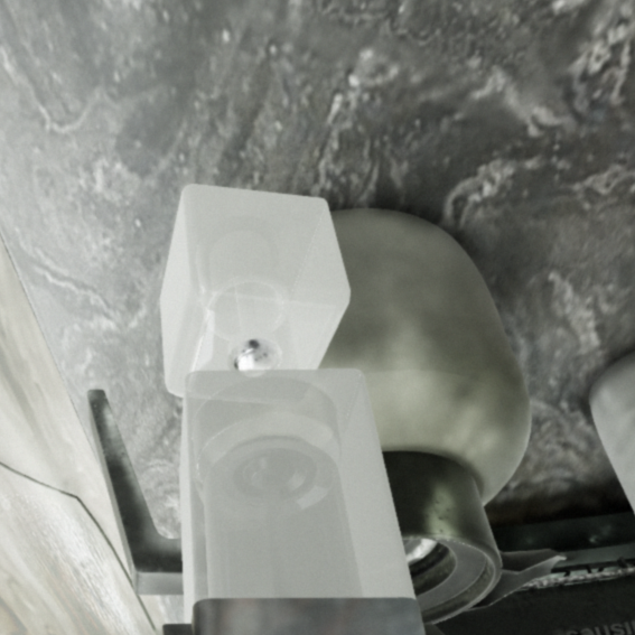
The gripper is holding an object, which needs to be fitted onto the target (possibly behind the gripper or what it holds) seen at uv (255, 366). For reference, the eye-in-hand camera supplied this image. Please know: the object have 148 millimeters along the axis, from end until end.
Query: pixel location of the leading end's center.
[263, 428]
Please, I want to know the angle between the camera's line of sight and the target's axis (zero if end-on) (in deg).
45.9
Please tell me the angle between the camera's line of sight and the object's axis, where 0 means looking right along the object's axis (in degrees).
48.9
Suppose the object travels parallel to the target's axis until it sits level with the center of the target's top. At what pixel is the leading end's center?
[255, 371]
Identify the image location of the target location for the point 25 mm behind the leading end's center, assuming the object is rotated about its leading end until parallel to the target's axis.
[274, 500]
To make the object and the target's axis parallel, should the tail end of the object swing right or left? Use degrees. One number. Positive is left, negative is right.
-1.2
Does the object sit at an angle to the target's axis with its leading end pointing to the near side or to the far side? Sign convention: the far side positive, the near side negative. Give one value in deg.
1.7
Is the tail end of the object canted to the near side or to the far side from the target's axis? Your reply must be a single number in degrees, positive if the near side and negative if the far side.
1.7
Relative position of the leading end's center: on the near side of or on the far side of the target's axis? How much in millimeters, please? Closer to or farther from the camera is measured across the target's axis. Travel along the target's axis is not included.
2 mm to the far side
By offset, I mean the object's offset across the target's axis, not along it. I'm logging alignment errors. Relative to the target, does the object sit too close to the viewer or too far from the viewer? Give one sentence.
It sits too far from the viewer.
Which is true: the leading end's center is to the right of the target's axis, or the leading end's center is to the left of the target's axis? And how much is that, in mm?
0 mm
